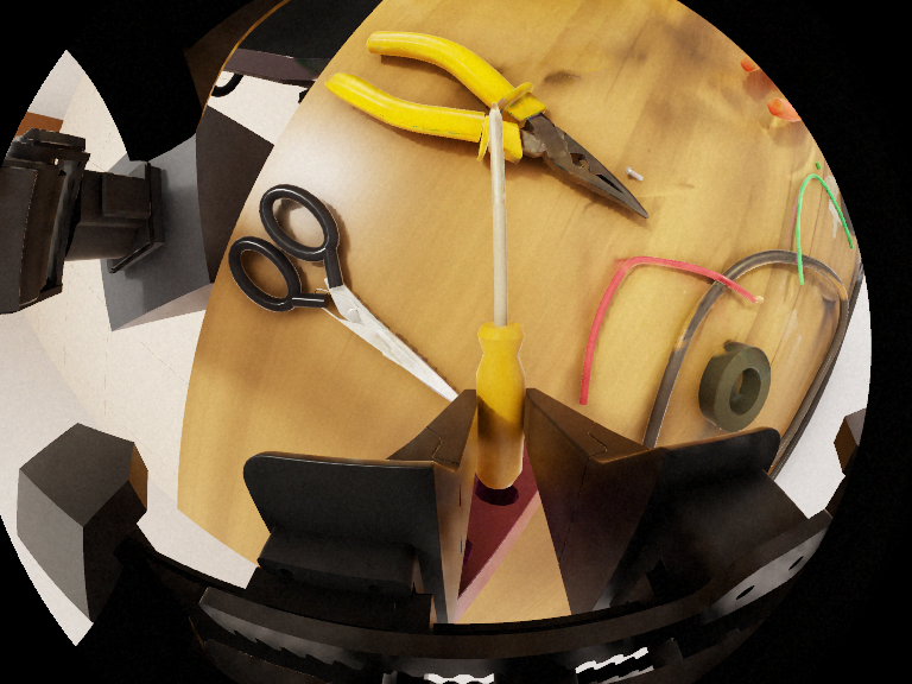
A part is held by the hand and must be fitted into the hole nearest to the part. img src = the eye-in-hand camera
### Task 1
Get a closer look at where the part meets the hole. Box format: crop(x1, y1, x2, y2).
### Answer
crop(320, 290, 640, 610)
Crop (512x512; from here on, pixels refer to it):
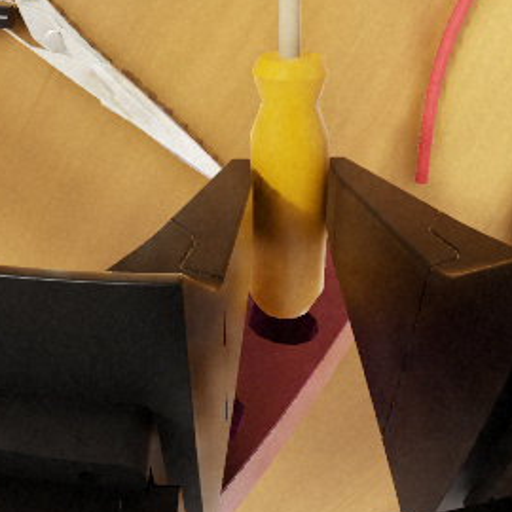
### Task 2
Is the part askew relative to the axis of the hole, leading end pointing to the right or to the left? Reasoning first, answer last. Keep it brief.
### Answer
Leading end at [284, 306]
50 mm back along its center line: [290, 96]
If it were straight, that would be at [338, 98]
The difference has a component of 46.2 px to the left
At about 5.07 px/mm, that's 46.2 / 5.07 = 9.1 mm
Its rear end leans asin(9.1 / 50) = 10° that way, so its leading end points to the right
Answer: Right
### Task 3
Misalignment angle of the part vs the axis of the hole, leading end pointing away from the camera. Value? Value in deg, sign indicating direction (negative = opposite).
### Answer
5
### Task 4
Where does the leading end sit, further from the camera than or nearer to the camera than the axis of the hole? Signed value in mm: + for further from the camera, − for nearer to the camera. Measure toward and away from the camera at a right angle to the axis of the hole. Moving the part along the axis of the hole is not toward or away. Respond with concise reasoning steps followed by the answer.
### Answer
Leading end at [284, 306], hole at [282, 321]
Gap along the axis ≈ 10.3 mm
Pushed straight in, it lands at [274, 339]
Its miss has a component of 19.7 px nearer to the camera
Scale that way ≈ 2.35 px/mm
Offset = 19.7 / 2.35 = 8.4 mm
Answer: -8.4
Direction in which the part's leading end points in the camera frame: [0.03, 0.97, 0.24]
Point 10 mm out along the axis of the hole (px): [291, 289]
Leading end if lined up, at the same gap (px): [291, 288]
